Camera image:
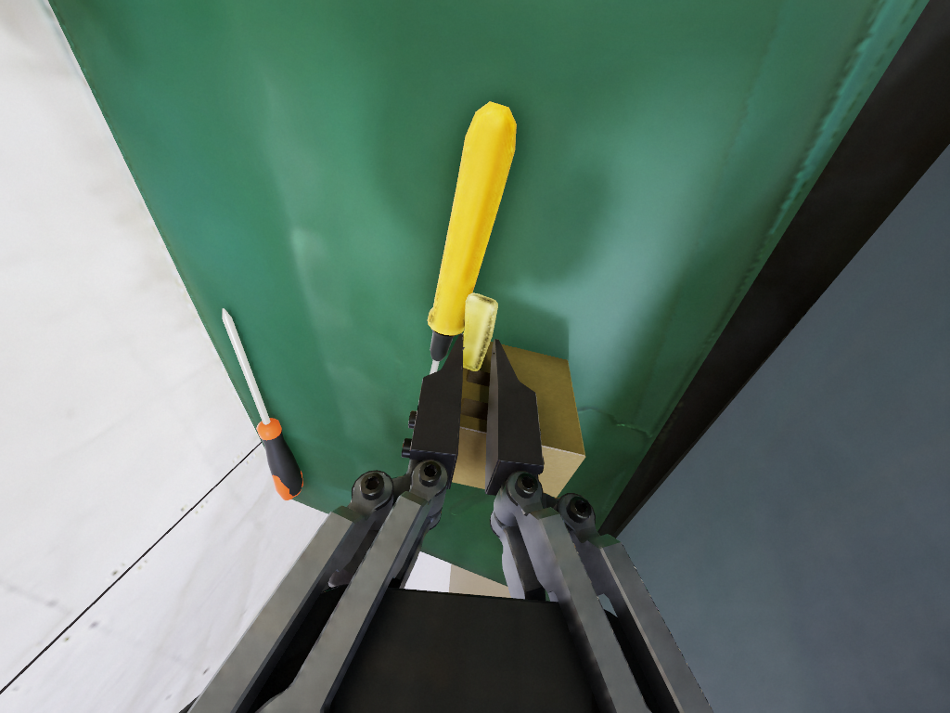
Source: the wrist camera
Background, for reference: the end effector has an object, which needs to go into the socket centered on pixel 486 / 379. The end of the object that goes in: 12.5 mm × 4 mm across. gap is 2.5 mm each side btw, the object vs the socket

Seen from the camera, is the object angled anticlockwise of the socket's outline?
No
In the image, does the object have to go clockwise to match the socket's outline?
No.
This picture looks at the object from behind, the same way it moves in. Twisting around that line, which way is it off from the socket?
Clockwise.
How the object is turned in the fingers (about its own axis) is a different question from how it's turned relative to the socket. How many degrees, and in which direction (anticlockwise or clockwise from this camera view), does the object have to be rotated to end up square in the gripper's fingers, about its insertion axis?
13°, anticlockwise
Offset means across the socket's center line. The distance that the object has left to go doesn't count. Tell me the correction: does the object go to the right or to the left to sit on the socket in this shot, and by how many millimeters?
To the right, 9.4 millimeters
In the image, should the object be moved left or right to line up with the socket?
Right
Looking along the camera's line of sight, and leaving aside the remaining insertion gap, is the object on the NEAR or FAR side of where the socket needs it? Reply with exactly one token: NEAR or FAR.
FAR
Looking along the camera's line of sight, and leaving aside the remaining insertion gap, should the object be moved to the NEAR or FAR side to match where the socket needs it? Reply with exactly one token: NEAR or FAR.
NEAR
